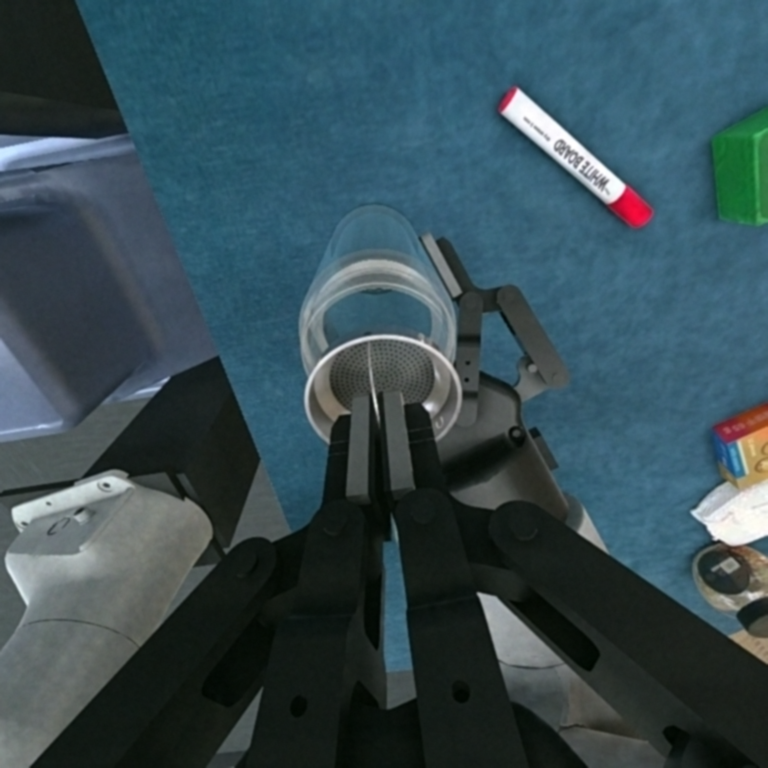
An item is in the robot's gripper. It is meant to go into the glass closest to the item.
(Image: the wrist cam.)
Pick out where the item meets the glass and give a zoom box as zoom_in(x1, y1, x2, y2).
zoom_in(240, 240, 500, 500)
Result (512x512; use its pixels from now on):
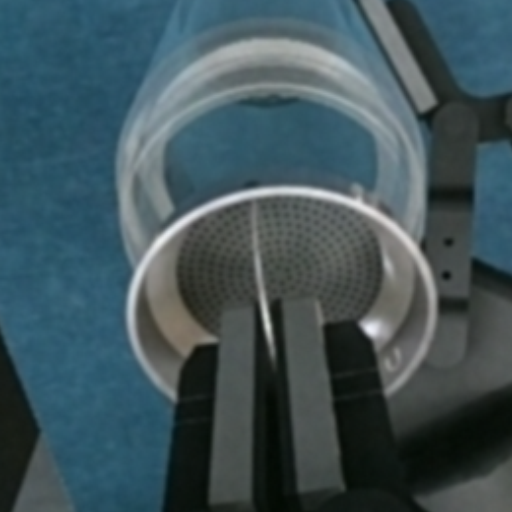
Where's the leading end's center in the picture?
(280, 274)
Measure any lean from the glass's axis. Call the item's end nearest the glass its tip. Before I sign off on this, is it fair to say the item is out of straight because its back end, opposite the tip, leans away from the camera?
Yes
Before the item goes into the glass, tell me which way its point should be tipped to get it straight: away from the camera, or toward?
Away
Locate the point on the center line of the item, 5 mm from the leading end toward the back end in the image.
(281, 291)
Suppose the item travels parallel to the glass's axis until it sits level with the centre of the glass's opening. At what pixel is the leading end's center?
(277, 227)
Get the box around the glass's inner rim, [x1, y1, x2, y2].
[135, 96, 409, 339]
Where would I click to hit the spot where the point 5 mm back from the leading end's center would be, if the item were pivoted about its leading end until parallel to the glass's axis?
(281, 289)
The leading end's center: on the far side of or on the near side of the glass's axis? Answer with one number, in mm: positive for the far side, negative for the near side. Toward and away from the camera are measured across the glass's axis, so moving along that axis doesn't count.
-0.6
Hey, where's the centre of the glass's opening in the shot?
(273, 230)
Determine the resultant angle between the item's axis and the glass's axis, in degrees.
3.7
